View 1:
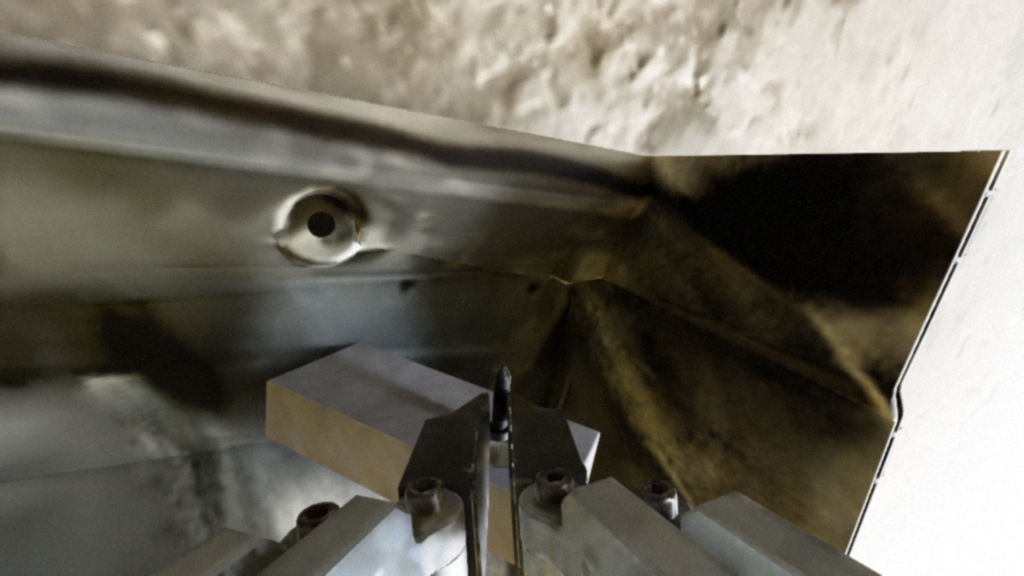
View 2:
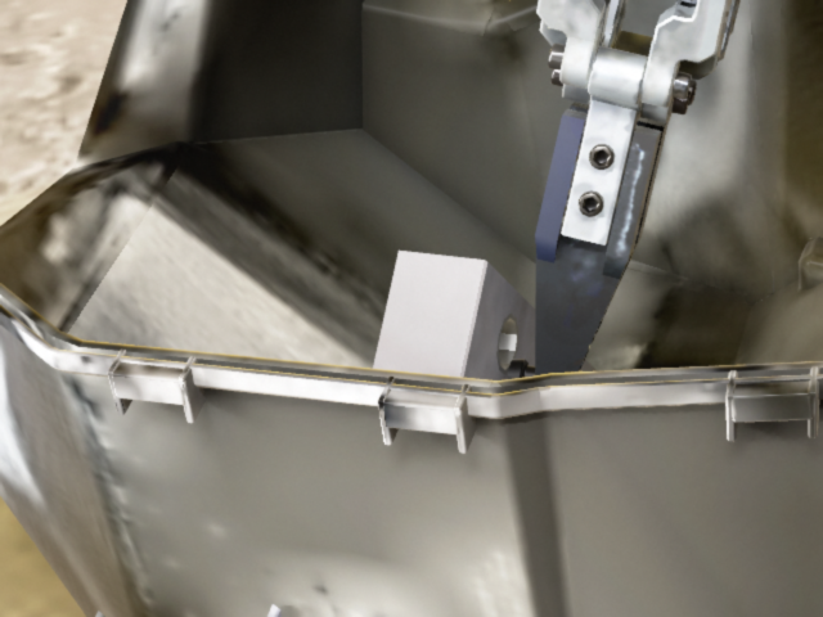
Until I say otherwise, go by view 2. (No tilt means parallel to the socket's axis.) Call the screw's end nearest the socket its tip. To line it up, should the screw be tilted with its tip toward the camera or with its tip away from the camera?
Tilt it 5° with its tip away from the camera.

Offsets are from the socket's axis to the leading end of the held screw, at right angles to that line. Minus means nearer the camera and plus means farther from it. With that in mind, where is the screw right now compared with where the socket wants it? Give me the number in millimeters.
+2 mm

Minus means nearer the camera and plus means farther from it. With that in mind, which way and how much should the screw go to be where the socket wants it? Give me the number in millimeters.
-2 mm

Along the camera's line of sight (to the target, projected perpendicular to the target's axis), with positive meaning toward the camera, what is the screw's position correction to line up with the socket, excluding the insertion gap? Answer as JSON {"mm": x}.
{"mm": 2}

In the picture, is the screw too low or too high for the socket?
It's too low in the picture.
